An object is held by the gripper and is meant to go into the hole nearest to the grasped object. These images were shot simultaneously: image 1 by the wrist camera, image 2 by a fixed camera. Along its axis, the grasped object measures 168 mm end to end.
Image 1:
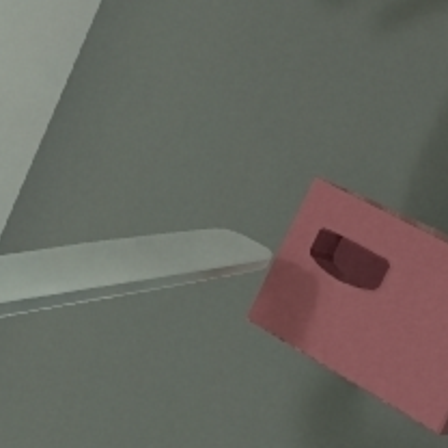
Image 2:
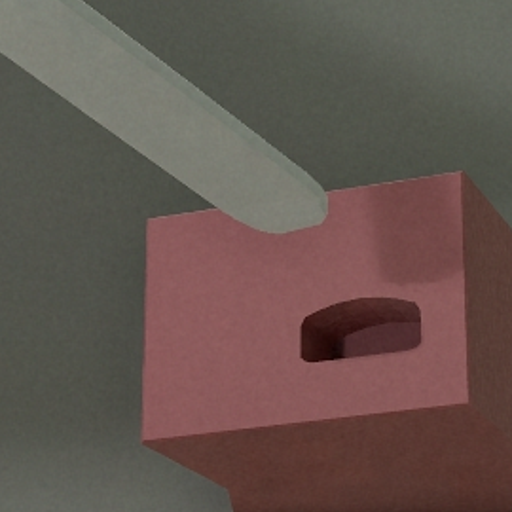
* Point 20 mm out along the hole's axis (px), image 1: (301, 248)
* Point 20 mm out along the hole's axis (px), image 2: (300, 277)
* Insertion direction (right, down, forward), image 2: [0.31, 0.31, 0.90]
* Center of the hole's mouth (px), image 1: (347, 261)
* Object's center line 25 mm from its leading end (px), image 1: (192, 254)
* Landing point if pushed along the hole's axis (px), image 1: (322, 266)
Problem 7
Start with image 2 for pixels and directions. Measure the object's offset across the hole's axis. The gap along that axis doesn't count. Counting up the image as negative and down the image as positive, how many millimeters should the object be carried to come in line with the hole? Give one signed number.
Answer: +3.1 mm
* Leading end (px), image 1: (250, 246)
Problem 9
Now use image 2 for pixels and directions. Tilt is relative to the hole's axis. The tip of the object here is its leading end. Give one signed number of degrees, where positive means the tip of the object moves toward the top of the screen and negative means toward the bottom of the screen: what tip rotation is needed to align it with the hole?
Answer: 6
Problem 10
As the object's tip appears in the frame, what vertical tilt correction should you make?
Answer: Tip tilted up
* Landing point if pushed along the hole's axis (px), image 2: (390, 300)
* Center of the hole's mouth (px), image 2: (360, 327)
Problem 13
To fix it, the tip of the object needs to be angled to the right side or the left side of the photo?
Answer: It needs to be angled to the left side.
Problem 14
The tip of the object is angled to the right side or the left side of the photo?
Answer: It is angled to the right side.
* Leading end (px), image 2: (301, 219)
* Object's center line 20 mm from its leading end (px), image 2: (195, 142)
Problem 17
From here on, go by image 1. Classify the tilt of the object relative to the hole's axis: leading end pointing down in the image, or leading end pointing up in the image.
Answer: Up
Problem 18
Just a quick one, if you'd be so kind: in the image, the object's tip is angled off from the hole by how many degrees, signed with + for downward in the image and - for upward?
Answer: -8°
